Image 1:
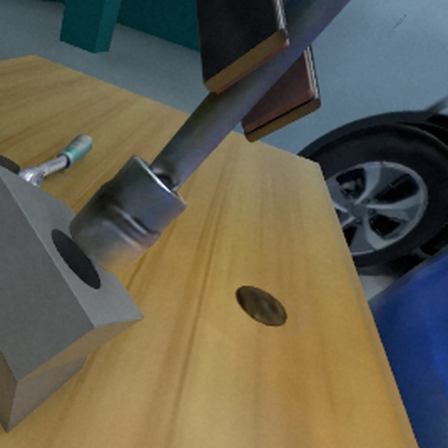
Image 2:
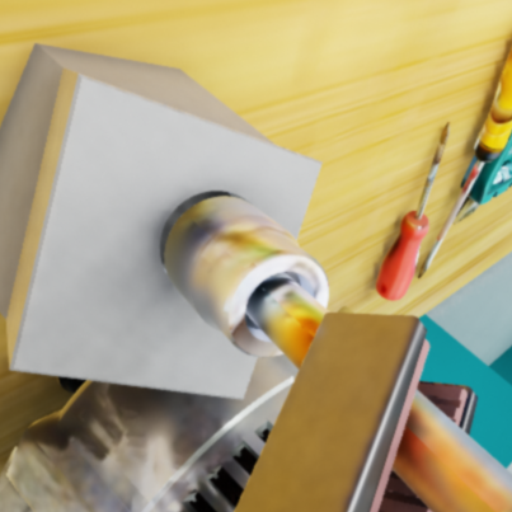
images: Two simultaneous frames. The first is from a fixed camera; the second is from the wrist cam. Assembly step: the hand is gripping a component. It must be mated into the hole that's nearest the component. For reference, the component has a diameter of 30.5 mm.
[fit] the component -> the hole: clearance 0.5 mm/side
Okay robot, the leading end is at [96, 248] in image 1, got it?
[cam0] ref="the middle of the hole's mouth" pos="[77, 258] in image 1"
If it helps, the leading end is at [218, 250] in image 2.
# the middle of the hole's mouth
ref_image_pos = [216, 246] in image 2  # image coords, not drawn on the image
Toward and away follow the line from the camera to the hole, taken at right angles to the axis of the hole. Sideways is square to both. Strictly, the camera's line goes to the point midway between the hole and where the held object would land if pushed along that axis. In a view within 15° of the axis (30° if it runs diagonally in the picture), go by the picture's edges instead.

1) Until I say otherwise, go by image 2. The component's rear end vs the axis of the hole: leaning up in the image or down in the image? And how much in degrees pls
Down, 7°

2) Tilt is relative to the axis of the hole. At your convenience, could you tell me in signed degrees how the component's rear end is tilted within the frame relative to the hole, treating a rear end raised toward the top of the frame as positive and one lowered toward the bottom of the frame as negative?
-7°

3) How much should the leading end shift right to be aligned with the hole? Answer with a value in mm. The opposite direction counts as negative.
1.9

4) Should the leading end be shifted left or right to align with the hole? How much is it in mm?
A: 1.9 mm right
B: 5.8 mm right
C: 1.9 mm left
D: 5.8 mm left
A

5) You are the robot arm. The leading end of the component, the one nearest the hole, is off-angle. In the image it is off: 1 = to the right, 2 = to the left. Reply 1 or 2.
2

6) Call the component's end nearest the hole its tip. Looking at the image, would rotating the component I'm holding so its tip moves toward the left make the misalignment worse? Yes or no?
Yes

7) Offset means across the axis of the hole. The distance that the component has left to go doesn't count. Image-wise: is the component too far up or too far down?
Too far up
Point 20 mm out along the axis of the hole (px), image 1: [114, 228]
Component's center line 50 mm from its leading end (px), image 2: [311, 335]
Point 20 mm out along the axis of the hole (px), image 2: [238, 266]
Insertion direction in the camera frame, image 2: [-0.44, -0.38, 0.82]
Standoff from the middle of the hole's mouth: 8.9 mm
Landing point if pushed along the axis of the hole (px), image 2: [208, 241]
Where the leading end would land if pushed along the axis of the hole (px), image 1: [80, 261]

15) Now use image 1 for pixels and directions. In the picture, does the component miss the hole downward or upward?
It misses downward in the picture.

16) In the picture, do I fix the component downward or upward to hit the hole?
Fix it upward in the picture.
